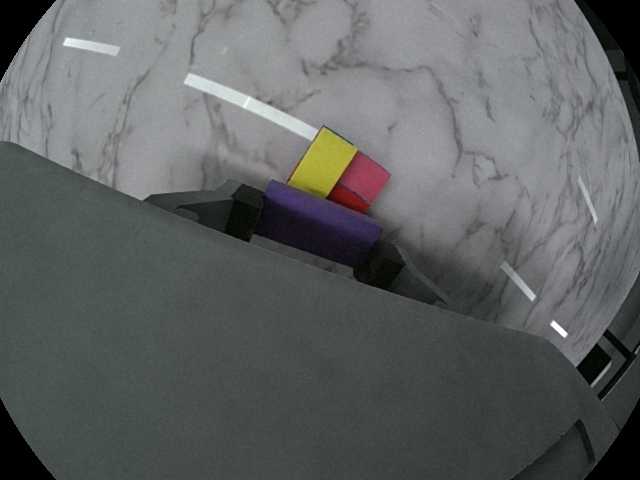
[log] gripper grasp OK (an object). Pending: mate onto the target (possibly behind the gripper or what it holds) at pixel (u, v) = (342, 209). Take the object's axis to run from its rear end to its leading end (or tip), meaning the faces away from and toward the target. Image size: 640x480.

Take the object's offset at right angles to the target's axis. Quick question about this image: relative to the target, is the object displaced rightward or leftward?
It's displaced leftward.

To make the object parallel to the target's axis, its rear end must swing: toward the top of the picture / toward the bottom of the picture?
up

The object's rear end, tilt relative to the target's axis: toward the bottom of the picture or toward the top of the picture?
down

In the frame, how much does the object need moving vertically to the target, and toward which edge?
4.4 mm, toward the bottom edge

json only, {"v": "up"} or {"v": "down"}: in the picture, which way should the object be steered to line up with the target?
{"v": "down"}

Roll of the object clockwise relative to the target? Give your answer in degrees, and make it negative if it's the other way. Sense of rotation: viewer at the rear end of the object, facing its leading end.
-9

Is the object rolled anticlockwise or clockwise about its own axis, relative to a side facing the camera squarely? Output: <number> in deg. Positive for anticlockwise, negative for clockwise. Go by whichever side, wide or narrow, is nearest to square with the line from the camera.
-27

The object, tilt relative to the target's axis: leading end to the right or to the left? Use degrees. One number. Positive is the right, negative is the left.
0
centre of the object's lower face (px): (317, 222)
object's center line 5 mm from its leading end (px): (317, 228)
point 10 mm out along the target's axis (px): (345, 214)
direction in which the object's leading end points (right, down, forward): [-0.04, -0.50, 0.86]
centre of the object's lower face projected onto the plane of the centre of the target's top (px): (315, 201)
